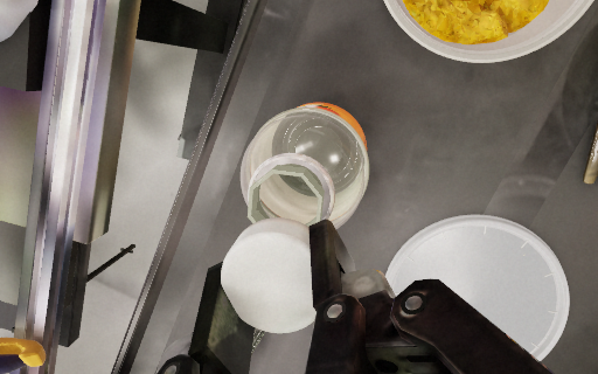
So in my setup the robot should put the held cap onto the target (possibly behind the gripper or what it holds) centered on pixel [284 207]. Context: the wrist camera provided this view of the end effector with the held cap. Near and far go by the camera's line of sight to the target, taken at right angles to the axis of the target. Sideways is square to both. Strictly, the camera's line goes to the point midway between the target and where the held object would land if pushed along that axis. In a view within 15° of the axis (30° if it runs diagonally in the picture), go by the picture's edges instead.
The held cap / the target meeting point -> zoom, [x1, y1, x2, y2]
[150, 114, 410, 374]
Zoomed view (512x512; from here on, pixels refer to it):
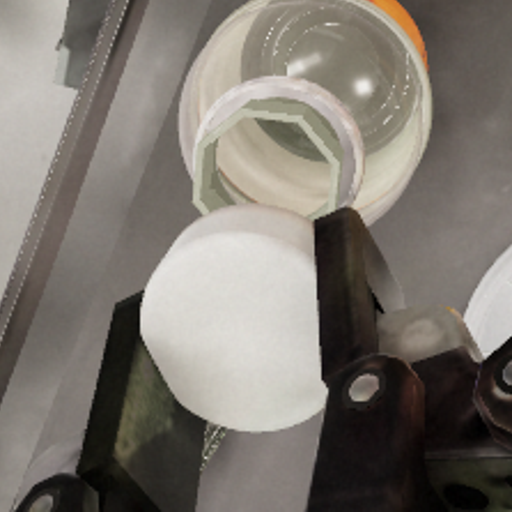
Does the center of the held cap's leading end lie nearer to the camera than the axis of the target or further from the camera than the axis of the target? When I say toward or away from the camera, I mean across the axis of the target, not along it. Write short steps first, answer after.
Leading end at x=259, y=299, target at x=265, y=183
Gap along the axis ≈ 21.0 mm
Pushed straight on, it lands at x=277, y=257
Its miss has a component of 60.7 px further from the camera
Scale that way ≈ 5.03 px/mm
Offset = 60.7 / 5.03 = 12.1 mm
Answer: Further
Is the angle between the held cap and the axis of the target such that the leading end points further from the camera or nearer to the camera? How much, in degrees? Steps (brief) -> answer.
Leading end at x=259, y=299
10 mm back along its center line: x=247, y=325
If it were straight, that would be at x=249, y=323
The difference has a component of 3.2 px further from the camera
At about 5.8 px/mm, that's 3.2 / 5.8 = 0.6 mm
Its tail end leans asin(0.6 / 10) = 3° that way, so its leading end points nearer to the camera
Answer: Nearer, 3 degrees
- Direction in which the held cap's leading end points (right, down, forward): [0.16, -0.26, 0.95]
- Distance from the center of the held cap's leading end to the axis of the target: 14.7 mm
